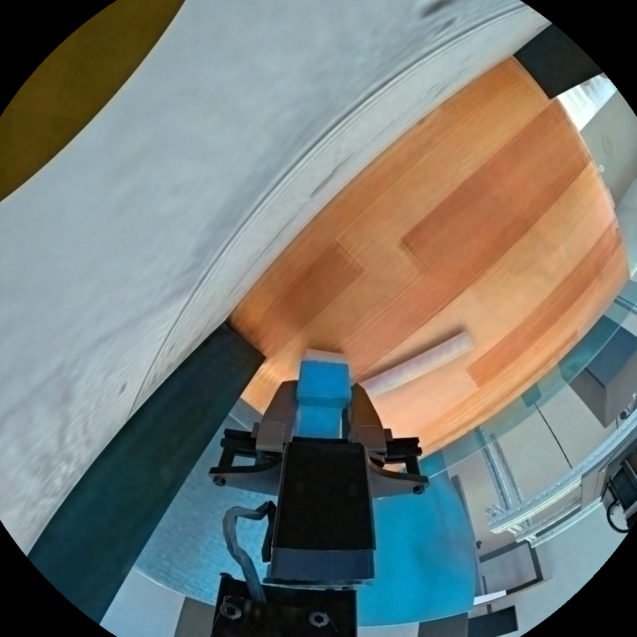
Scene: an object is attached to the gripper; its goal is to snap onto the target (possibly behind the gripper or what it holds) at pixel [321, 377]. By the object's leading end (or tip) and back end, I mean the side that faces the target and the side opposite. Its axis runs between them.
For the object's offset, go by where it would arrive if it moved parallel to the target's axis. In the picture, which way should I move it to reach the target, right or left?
left
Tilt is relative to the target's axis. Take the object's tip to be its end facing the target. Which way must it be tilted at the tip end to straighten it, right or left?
right
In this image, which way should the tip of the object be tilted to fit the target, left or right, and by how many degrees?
Right, 6 degrees
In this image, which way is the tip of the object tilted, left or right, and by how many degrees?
Left, 6 degrees
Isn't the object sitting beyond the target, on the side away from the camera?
No
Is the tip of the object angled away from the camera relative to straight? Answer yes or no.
no
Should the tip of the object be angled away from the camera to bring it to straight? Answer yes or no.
yes
